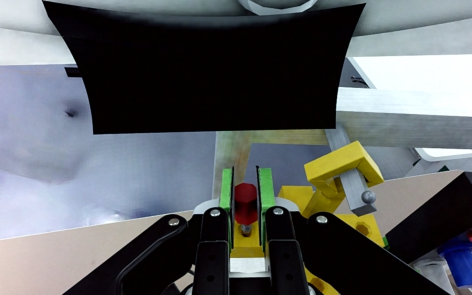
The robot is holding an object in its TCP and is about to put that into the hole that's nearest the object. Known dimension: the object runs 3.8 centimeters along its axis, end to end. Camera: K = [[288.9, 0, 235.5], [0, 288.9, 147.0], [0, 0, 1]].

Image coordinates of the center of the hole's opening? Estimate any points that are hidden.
(246, 229)

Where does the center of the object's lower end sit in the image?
(246, 231)

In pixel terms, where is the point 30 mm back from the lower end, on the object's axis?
(245, 201)

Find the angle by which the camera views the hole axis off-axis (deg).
25°

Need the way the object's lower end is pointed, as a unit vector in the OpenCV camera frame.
[0.05, 0.79, 0.61]

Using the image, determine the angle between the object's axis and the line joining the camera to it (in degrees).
36°

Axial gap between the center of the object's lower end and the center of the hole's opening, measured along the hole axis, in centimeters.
0.20 cm

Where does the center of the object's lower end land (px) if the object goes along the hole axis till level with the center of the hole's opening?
(246, 232)

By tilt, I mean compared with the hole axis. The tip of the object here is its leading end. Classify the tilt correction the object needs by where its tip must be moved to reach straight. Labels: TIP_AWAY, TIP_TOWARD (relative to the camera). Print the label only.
TIP_AWAY

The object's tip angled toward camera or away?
toward

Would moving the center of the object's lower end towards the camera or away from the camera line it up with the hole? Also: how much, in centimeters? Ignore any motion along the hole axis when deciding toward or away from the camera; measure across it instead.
Away, 0.21 cm

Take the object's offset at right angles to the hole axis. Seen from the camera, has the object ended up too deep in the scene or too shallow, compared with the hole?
Too shallow

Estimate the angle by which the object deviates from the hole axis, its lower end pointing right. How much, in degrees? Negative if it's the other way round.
12

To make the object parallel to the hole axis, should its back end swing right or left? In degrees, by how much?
Right, 12°
